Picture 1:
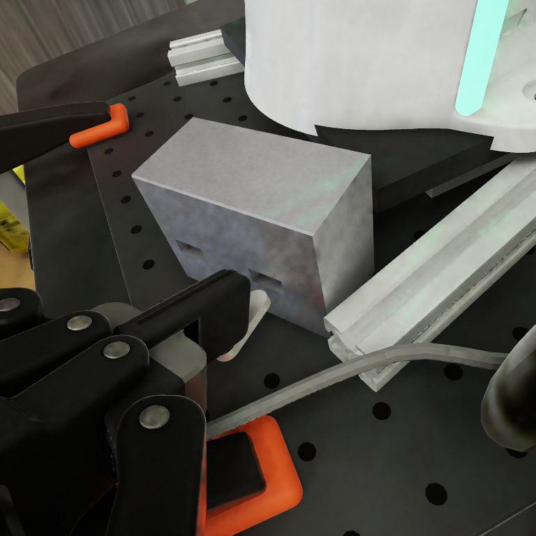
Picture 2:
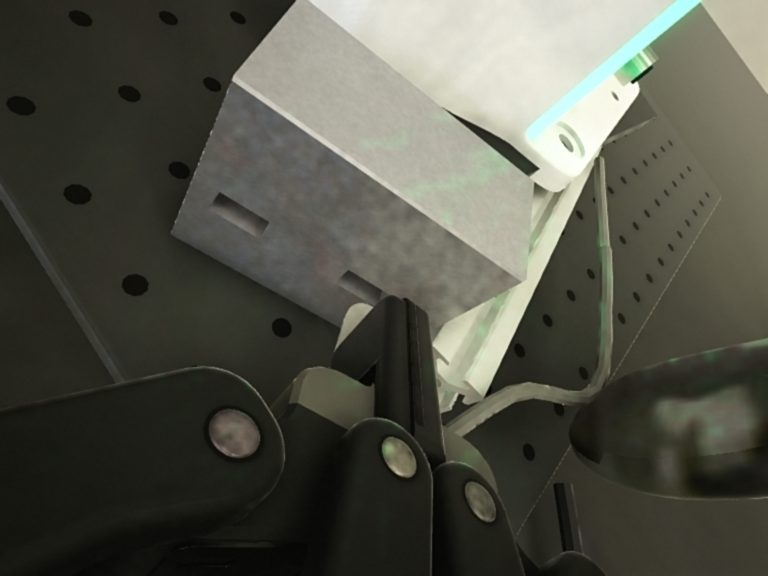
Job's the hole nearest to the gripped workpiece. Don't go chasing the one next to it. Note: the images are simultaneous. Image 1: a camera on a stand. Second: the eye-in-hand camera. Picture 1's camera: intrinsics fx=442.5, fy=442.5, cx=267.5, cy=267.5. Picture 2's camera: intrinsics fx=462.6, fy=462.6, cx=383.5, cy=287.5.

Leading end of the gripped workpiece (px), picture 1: x=263, y=293
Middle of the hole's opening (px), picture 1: x=266, y=281
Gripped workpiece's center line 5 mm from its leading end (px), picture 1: x=254, y=304
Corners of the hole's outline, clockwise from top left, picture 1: x=247, y=268, x=281, y=281, x=285, y=294, x=253, y=281
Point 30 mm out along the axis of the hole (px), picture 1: x=211, y=355
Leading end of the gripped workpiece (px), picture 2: x=366, y=307
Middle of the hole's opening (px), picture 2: x=363, y=289
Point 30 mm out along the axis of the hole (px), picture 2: x=324, y=402
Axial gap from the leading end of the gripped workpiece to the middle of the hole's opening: 4.7 mm
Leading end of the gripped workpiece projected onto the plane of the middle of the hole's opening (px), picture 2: x=371, y=292
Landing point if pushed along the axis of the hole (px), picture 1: x=271, y=282
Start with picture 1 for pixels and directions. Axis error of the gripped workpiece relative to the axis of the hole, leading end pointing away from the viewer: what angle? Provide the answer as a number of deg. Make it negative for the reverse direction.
3
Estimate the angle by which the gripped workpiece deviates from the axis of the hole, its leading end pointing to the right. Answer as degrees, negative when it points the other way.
0
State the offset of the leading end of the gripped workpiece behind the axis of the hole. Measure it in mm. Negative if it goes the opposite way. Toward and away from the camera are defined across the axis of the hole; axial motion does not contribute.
-1.6
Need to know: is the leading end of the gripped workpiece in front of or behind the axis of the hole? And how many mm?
1.6 mm in front
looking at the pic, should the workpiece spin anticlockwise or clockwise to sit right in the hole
clockwise
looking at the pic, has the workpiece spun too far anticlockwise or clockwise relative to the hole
anticlockwise
